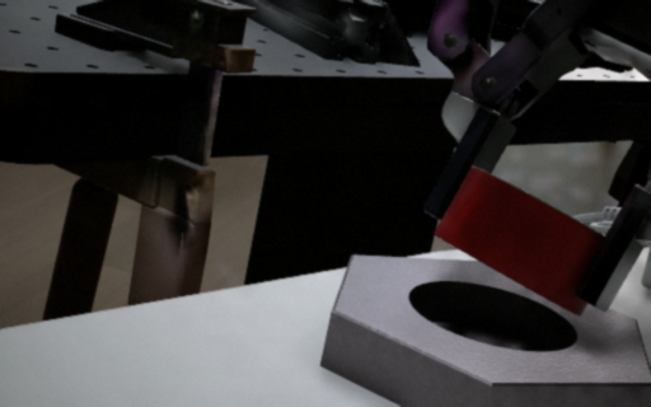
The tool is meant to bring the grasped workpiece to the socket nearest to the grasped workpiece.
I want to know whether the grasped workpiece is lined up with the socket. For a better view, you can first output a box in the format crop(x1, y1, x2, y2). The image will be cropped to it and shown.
crop(330, 87, 650, 407)
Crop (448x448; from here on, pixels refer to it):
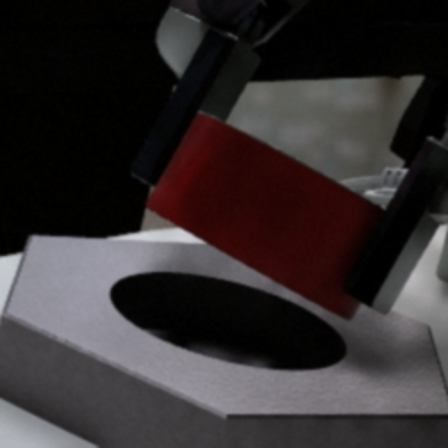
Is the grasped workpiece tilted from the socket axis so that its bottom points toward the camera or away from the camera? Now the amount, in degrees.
17 deg toward
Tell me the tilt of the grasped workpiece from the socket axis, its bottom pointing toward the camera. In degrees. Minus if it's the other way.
+17
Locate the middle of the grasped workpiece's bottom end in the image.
(246, 264)
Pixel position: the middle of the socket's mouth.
(228, 318)
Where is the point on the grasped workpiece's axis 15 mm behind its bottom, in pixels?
(279, 205)
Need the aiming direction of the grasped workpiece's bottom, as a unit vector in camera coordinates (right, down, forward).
[-0.49, 0.87, 0.03]
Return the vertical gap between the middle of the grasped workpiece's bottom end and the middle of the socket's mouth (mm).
13
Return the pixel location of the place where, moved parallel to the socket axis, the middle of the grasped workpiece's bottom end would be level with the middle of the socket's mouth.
(232, 319)
